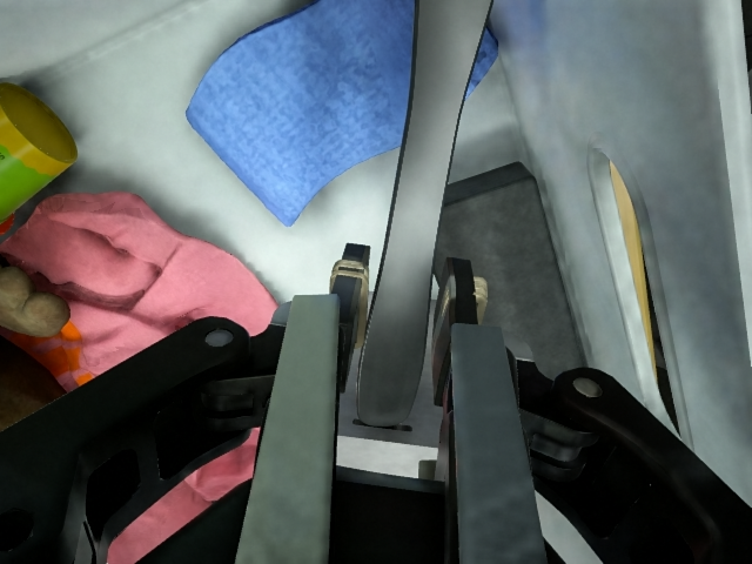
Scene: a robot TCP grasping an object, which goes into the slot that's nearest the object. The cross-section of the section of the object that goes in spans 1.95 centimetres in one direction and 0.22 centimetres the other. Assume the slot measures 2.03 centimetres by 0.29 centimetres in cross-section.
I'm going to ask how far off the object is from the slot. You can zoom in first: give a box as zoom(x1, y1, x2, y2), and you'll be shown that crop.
zoom(250, 250, 530, 530)
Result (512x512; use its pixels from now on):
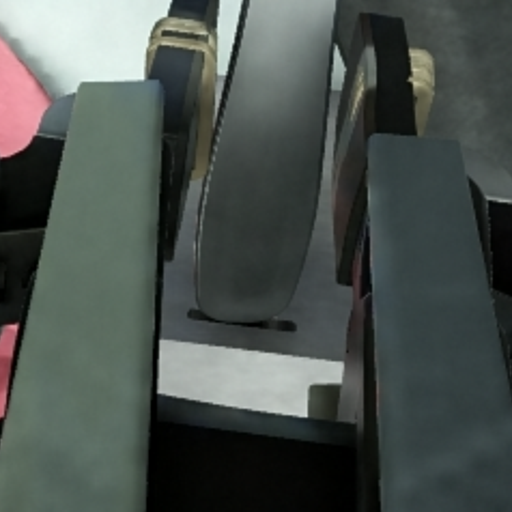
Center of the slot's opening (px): [242, 320]
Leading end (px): [239, 319]
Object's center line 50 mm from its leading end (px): [280, 83]
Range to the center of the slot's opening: 18.5 cm
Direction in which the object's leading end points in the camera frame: [-0.12, 0.88, 0.46]
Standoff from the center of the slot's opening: 1.4 mm
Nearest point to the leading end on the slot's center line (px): [243, 314]
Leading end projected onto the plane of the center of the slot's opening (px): [238, 325]
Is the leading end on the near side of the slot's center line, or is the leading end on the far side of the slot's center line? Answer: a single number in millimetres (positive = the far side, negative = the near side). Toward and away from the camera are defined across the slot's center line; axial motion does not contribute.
-1.6
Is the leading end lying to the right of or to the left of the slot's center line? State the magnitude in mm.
Left, 0.5 mm
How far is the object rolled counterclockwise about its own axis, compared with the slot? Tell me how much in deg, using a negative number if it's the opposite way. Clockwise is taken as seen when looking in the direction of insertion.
9.1
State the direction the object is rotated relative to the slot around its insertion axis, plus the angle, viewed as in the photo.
counterclockwise, 9.1°
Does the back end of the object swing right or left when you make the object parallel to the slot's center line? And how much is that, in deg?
Left, 0.3°
